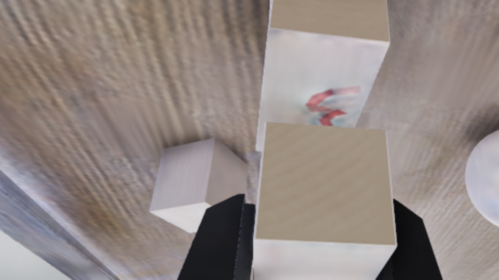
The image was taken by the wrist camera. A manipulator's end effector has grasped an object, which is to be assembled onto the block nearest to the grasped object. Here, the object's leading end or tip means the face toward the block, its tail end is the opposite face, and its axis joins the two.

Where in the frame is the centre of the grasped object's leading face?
(313, 182)
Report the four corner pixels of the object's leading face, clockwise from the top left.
(264, 120), (387, 128), (347, 225), (261, 221)
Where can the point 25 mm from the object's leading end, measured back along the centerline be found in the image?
(312, 271)
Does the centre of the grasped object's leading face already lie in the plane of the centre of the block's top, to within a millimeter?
No
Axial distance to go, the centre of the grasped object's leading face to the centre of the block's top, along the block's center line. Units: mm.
16.1 mm
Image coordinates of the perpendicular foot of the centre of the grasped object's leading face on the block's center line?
(308, 157)
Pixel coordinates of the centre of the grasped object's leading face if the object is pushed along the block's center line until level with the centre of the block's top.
(315, 134)
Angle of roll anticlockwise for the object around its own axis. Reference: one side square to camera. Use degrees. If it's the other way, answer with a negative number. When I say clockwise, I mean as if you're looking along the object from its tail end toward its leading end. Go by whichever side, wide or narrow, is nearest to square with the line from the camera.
-5
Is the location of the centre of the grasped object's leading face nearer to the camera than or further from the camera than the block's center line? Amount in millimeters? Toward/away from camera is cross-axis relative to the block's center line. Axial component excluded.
Further, 15.3 mm
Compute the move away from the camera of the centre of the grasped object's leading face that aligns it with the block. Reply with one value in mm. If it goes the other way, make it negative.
-15.3
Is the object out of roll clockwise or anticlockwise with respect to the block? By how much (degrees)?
Anticlockwise, 2°
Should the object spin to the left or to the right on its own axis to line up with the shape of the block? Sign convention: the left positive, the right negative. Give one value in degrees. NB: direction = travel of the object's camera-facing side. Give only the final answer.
-2
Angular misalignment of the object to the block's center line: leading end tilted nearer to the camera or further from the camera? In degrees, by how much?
Further, 2°
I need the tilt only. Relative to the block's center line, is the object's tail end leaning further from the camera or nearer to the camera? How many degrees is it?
Nearer, 2°
